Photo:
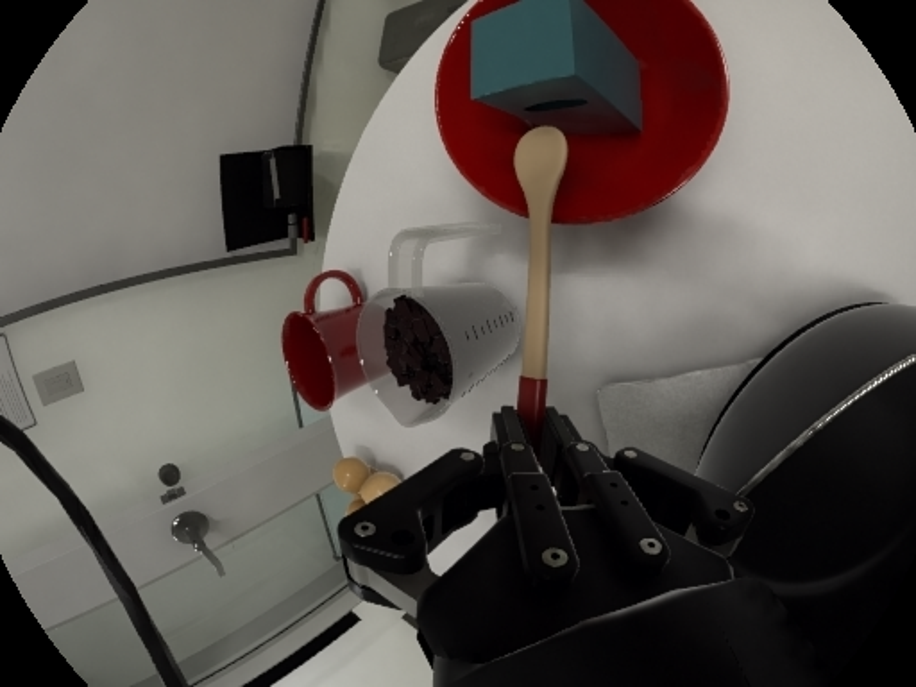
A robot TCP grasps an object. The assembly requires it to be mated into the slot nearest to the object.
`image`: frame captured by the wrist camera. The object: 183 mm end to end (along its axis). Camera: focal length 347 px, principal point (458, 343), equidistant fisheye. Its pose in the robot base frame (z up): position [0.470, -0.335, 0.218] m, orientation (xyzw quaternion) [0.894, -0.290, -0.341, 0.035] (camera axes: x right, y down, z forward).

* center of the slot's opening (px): (554, 105)
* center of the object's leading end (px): (539, 128)
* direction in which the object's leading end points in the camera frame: [0.04, -0.99, -0.12]
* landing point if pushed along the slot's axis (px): (539, 108)

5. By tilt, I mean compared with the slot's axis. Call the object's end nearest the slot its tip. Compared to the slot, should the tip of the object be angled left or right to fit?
Right.

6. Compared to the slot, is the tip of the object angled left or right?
Left.

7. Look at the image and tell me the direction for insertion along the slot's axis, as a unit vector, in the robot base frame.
[0.68, 0.73, 0.00]

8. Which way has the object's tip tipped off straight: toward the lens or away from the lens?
Away from the lens, by 13°.

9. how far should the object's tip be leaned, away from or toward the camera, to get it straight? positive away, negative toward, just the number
-13°

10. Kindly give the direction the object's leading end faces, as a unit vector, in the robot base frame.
[0.59, 0.79, -0.19]

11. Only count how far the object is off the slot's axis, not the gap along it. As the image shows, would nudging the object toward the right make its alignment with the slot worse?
No

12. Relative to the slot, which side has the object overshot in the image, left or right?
Left

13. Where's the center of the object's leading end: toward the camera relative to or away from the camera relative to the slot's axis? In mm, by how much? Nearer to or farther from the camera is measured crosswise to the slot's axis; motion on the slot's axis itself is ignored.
Hard to tell from this view: somewhere between 0.0 mm and 11.0 mm away. I'd look again from closer, or from another side.

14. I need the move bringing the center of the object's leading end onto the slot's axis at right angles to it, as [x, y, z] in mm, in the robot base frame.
[6.5, -6.1, 2.4]
